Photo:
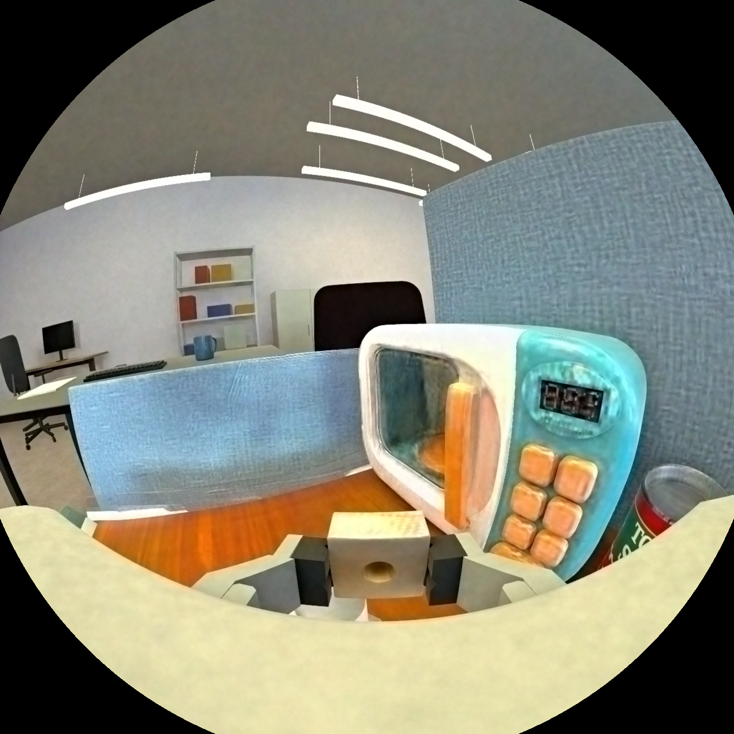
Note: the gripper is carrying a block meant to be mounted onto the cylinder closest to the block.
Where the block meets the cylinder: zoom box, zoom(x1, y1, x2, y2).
zoom(290, 484, 540, 734)
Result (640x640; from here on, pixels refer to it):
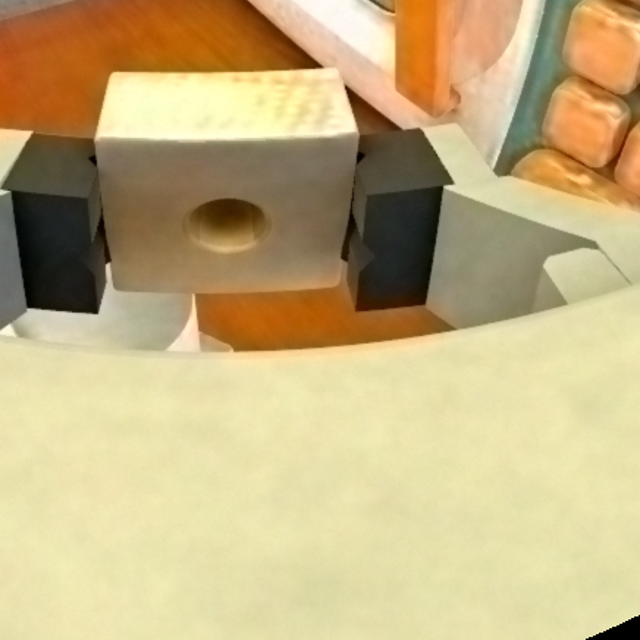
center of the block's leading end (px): [225, 257]
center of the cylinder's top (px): [99, 296]
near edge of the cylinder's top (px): [107, 374]
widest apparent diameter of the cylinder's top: 189 px
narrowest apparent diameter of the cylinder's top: 145 px
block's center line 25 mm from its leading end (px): [226, 127]
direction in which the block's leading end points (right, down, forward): [0.02, 1.00, 0.06]
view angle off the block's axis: 41.3°
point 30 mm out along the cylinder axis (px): [68, 185]
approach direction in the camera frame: [0.05, 0.98, 0.20]
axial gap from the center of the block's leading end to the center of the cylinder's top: 13.8 mm
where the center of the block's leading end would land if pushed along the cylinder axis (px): [227, 302]
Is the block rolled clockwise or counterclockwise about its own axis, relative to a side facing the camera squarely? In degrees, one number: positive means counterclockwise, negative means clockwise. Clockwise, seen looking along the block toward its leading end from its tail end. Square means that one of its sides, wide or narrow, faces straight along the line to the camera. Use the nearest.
1.1
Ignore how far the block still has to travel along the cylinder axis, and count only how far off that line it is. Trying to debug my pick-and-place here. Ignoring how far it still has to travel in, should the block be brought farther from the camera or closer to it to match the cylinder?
Farther
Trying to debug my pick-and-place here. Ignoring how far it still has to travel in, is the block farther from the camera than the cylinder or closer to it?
Closer
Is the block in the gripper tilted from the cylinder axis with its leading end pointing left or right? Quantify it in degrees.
left, 2.9°
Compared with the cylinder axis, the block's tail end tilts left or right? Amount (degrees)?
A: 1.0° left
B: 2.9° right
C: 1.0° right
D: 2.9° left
B
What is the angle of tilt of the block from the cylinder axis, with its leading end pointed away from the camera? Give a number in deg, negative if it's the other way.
-7.9
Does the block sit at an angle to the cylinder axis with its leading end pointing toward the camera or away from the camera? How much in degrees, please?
toward, 7.9°
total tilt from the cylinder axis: 8.4°
